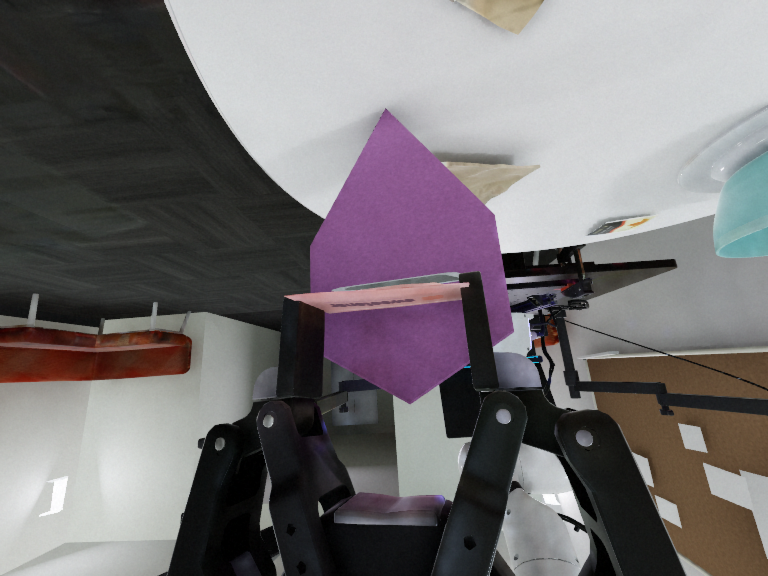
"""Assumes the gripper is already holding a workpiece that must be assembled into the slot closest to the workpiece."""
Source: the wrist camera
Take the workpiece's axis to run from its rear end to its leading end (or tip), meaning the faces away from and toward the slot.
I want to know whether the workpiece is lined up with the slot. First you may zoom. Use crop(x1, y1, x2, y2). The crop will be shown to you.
crop(310, 220, 600, 510)
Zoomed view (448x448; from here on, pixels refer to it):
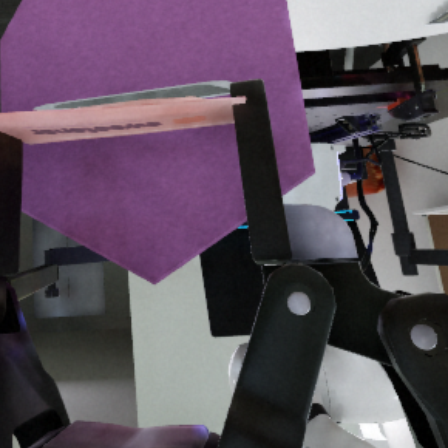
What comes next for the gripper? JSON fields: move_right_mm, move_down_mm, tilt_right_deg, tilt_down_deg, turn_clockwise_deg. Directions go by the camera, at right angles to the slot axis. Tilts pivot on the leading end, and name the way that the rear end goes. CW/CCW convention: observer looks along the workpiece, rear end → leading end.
{"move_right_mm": -3.9, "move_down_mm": -17.9, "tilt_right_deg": 0, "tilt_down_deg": 1, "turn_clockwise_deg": 0}
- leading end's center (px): (129, 134)
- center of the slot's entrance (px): (139, 98)
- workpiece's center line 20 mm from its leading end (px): (109, 120)
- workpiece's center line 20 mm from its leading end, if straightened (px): (110, 121)
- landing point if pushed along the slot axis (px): (150, 149)
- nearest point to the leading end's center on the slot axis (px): (115, 73)
